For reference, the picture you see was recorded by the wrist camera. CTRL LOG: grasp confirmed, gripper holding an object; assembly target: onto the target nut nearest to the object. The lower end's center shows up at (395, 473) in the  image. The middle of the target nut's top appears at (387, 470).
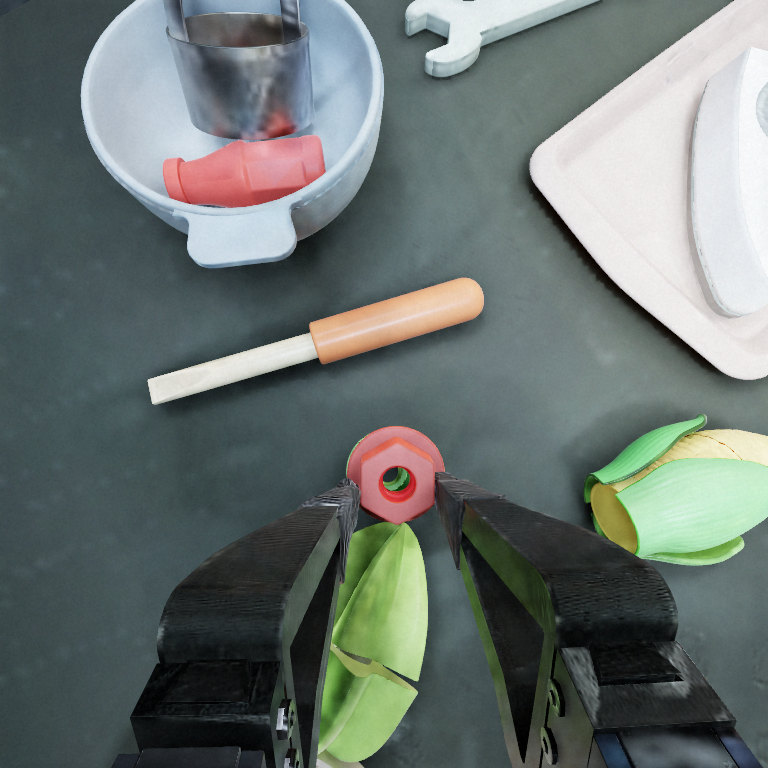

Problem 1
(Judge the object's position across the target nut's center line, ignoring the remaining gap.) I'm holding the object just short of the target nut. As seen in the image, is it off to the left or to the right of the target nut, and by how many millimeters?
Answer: To the right, 3.1 mm

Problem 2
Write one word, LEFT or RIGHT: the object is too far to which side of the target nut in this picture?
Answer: RIGHT

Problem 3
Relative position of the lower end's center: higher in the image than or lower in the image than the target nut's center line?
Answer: lower

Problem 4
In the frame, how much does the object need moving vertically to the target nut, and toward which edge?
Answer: 1.5 mm, toward the top edge

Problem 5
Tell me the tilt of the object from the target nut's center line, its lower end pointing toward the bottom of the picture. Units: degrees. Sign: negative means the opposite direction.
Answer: -16

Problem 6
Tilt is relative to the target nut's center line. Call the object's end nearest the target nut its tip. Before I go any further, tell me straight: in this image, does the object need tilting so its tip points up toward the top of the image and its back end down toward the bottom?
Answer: No

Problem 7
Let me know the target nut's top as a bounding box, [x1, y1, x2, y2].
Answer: [346, 429, 429, 513]

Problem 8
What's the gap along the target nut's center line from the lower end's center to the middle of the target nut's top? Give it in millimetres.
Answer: Unclear when looking along the axis: probably 12 to 32 mm. A side view would settle it.

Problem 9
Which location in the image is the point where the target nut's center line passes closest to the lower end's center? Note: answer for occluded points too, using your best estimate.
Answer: (387, 469)

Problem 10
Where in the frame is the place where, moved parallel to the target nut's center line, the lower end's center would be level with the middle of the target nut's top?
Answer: (394, 474)
